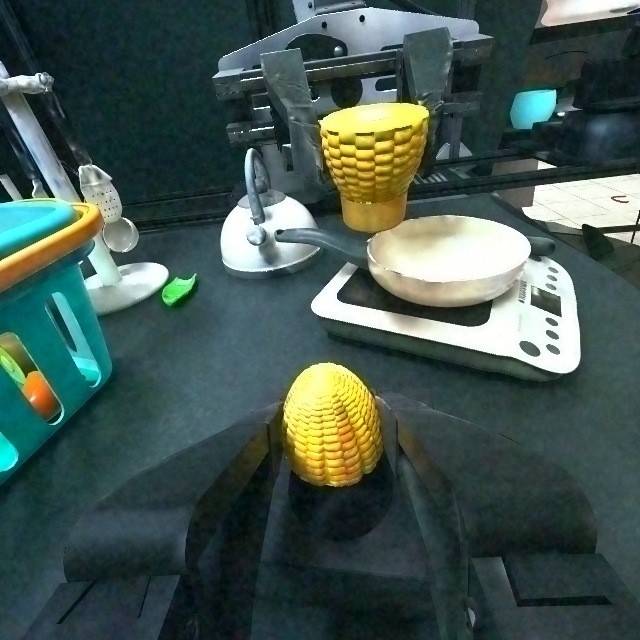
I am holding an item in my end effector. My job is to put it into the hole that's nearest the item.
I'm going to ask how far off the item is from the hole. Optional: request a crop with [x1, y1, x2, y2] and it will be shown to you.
[190, 340, 470, 620]
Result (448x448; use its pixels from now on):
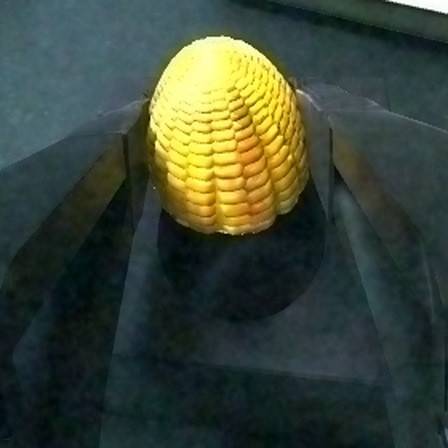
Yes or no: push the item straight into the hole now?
No. Shift the item 9 mm closer to the camera. Then slide it straight in.
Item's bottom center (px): (229, 158)
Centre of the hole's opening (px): (239, 226)
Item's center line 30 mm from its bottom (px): (216, 79)
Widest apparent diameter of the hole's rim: 169 px
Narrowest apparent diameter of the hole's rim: 166 px
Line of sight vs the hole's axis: 28°
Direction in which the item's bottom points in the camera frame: [0.12, 0.79, 0.61]
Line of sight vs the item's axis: 33°
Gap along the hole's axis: 16 mm
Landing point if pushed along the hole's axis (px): (234, 193)
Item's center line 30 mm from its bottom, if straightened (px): (216, 76)
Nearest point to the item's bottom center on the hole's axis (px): (234, 191)
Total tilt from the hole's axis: 2°
